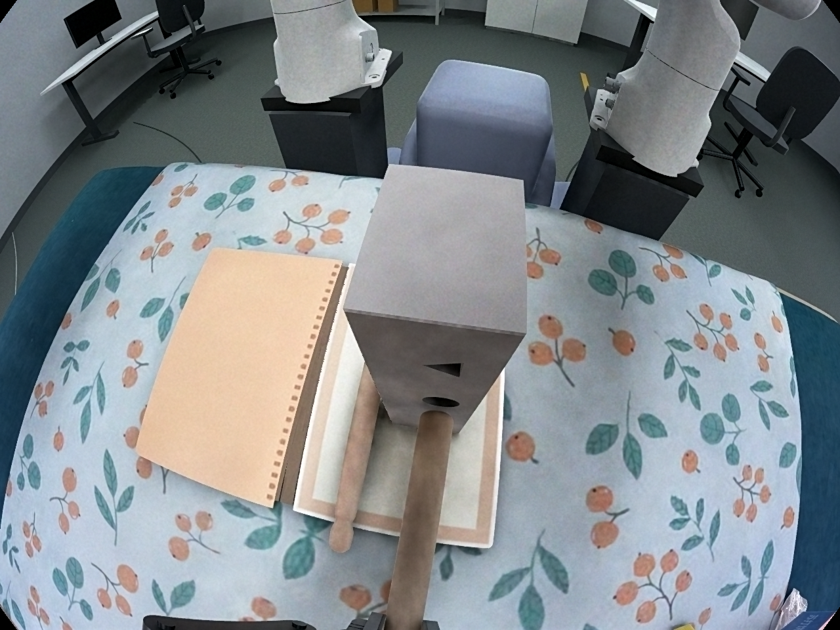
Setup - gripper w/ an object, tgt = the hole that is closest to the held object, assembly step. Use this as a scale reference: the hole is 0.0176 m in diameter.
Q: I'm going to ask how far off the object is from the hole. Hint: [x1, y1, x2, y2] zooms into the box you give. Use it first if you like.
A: [390, 350, 550, 510]
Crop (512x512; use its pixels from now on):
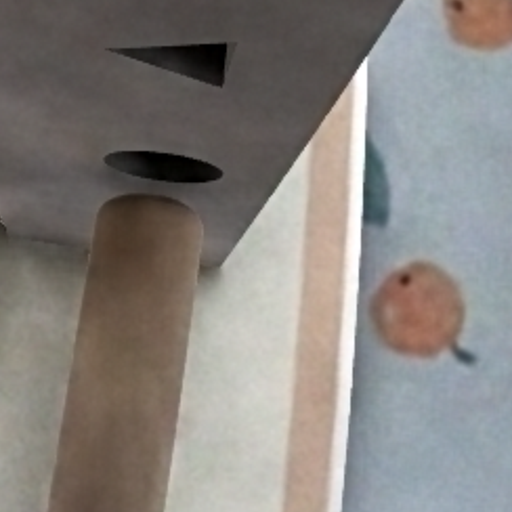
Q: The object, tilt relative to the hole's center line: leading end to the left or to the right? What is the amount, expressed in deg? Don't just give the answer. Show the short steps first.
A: Leading end at [152, 198]
30 mm back along its center line: [124, 388]
If it were straight, that would be at [124, 390]
The difference has a component of 0.3 px to the right
At about 6.83 px/mm, that's 0.3 / 6.83 = 0.0 mm
Its rear end leans asin(0.0 / 30) = 0° that way
Final answer: 0°
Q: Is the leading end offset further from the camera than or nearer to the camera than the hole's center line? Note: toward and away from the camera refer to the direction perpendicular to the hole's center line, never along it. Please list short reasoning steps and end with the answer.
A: Leading end at [152, 198], hole at [163, 167]
Gap along the axis ≈ 2.6 mm
Pushed straight in, it lands at [155, 182]
Its miss has a component of 15.4 px further from the camera
Scale that way ≈ 1.5 px/mm
Offset = 15.4 / 1.5 = 10.3 mm
Final answer: Further
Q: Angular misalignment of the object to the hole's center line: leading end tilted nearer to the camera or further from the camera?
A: Further
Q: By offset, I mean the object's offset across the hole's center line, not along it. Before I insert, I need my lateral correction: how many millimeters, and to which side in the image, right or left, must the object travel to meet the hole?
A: 0.9 mm, right
